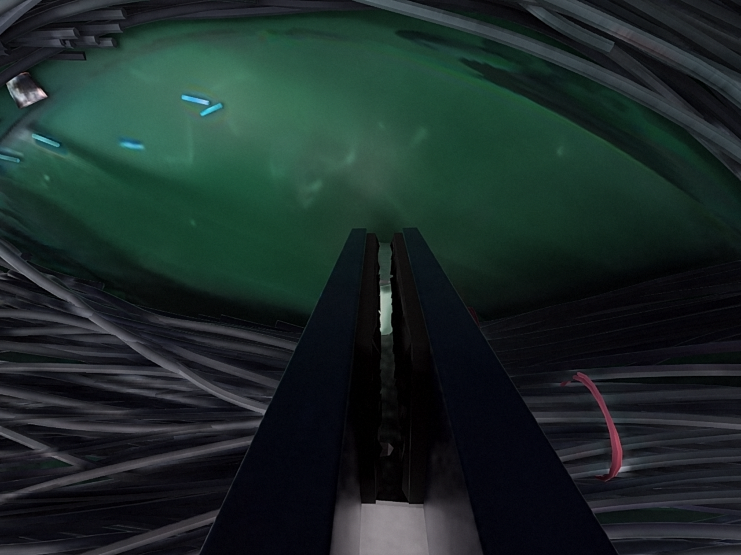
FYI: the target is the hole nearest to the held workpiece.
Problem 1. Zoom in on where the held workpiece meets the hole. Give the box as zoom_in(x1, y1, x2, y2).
zoom_in(330, 270, 430, 370)
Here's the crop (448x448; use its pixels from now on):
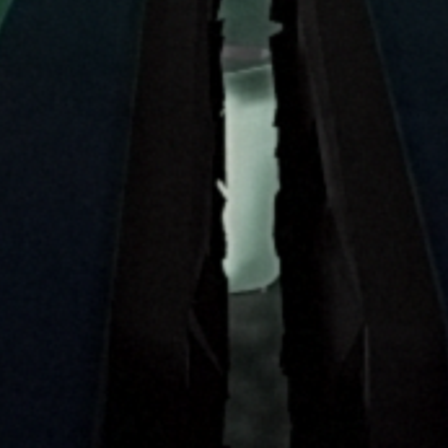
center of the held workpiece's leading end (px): x=244, y=297

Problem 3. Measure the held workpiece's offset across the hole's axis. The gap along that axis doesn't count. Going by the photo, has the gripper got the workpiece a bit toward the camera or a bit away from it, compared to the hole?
A bit toward the camera, 2.0 mm.
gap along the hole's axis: 0.1 mm

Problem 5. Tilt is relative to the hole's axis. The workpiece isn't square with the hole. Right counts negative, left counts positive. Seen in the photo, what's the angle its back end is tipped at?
3°
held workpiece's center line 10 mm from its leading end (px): x=246, y=138
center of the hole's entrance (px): x=233, y=282
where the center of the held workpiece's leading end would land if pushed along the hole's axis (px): x=244, y=299
